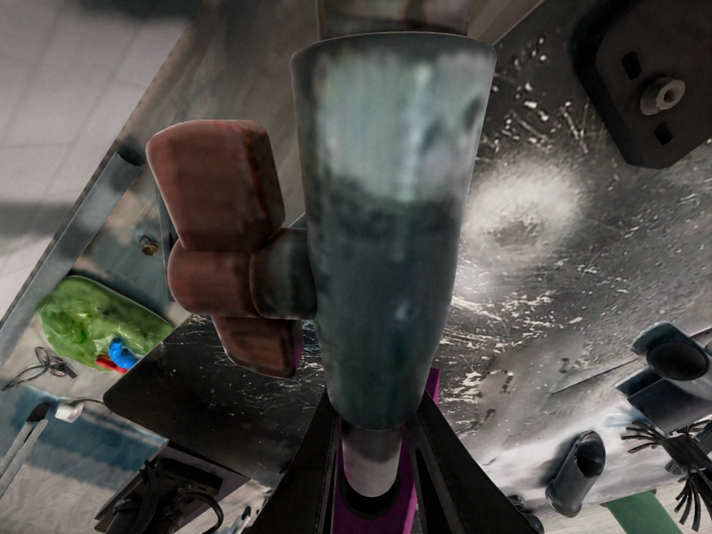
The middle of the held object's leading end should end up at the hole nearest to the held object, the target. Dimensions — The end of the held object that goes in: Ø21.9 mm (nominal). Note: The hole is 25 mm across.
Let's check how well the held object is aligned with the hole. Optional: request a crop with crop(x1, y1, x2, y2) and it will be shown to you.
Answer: crop(190, 204, 520, 534)
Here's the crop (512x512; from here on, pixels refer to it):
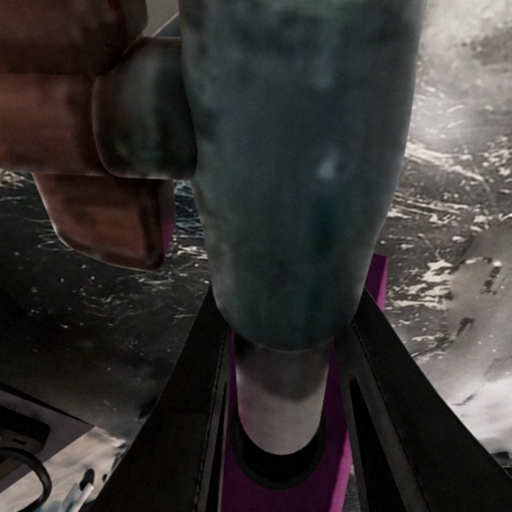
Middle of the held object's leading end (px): (279,402)
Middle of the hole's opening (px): (277,425)
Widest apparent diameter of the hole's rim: 101 px
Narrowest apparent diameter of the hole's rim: 83 px
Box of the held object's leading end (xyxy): [238, 358, 321, 455]
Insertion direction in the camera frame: [0.11, 0.88, 0.46]
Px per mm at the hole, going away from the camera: 4.0
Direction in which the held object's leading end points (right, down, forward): [0.01, 0.87, 0.50]

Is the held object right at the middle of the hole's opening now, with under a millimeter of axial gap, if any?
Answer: No
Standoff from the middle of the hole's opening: 21 mm
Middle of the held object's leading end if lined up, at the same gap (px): (270,386)
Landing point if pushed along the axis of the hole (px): (285,441)

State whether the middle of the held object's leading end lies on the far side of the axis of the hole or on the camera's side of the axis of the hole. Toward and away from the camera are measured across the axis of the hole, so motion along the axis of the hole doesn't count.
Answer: Camera's side

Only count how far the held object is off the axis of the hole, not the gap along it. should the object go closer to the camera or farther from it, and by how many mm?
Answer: farther from the camera, 4 mm

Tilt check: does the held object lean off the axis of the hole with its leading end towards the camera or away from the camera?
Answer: Away

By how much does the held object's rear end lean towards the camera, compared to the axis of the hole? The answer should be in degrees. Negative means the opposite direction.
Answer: +3

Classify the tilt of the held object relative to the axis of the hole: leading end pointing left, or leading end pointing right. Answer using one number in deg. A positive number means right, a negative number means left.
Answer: -6
